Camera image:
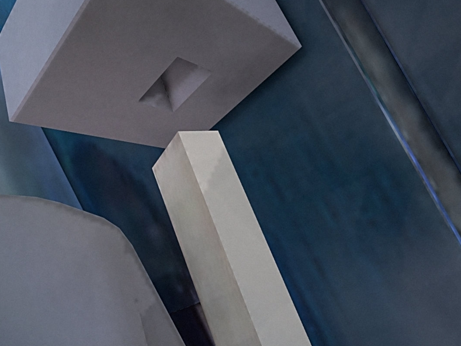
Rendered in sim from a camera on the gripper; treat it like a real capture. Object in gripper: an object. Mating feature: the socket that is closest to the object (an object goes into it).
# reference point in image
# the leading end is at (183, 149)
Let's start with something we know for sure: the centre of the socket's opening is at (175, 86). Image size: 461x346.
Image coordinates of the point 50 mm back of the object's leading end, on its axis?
(243, 300)

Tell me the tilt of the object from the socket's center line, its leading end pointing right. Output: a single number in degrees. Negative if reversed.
-1

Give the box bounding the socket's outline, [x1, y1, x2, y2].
[137, 56, 213, 112]

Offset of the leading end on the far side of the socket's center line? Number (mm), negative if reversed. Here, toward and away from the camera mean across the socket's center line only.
-11.5

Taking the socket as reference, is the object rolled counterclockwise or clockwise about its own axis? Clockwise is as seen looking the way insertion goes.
Counterclockwise

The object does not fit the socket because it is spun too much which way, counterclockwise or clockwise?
counterclockwise

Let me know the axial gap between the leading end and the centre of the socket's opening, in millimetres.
32.7 mm

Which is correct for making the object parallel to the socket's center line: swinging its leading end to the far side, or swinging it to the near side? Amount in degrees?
Far side, 1°

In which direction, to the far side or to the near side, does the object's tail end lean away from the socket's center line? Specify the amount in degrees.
Far side, 1°

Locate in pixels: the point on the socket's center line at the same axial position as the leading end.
(203, 159)

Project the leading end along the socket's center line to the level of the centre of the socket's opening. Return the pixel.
(155, 72)

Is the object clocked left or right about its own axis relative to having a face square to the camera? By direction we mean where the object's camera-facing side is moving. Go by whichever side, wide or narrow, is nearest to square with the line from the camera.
Right

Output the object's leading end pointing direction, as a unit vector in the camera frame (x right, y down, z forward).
[-0.36, -0.86, 0.35]

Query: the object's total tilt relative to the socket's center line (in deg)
2°
